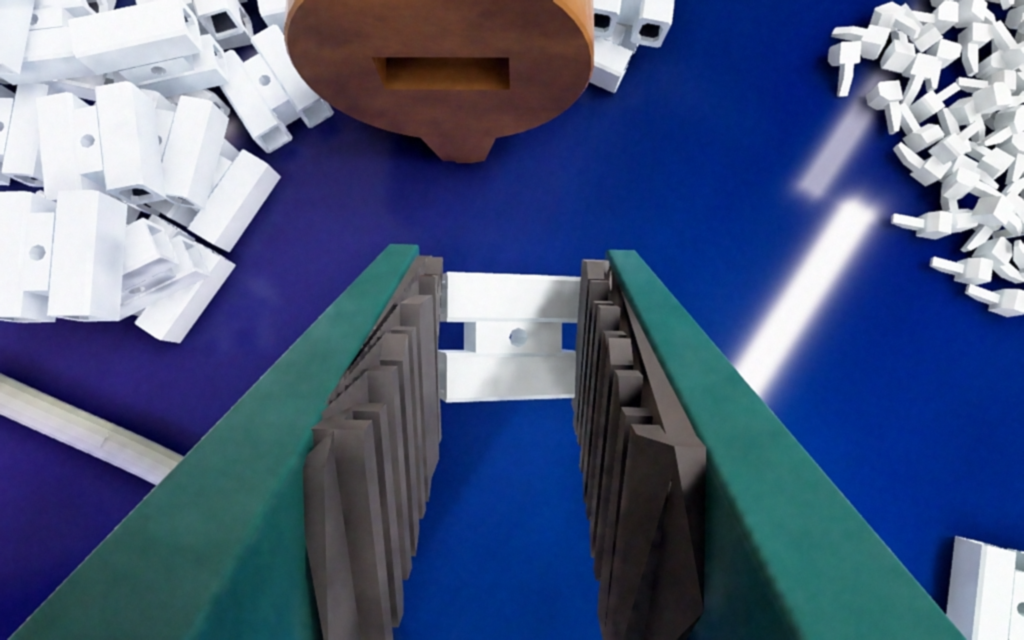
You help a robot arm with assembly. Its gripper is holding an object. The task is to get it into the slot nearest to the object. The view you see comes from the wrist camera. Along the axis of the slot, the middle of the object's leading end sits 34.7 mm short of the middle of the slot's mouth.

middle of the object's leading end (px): (510, 276)
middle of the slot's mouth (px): (444, 74)
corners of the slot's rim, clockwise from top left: (371, 57), (509, 57), (509, 89), (385, 89)
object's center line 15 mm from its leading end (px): (509, 380)
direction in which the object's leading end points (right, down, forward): [0.01, -1.00, 0.00]
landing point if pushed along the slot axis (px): (511, 54)
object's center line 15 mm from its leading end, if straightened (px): (510, 380)
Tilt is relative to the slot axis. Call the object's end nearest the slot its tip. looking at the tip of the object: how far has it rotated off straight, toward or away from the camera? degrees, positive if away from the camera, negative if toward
-8°
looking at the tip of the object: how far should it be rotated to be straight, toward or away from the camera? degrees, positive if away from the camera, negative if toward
+8°
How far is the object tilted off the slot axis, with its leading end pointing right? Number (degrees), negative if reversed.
0
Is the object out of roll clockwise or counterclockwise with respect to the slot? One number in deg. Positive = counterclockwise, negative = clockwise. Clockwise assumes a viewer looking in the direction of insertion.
-18
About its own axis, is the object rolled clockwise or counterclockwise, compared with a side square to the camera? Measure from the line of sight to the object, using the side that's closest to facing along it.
clockwise
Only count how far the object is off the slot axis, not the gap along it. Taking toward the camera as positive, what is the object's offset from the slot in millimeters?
6.1 mm
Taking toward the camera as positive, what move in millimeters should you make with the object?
-6.1 mm
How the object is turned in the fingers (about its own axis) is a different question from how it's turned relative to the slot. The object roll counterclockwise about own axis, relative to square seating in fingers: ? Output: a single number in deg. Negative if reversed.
-18
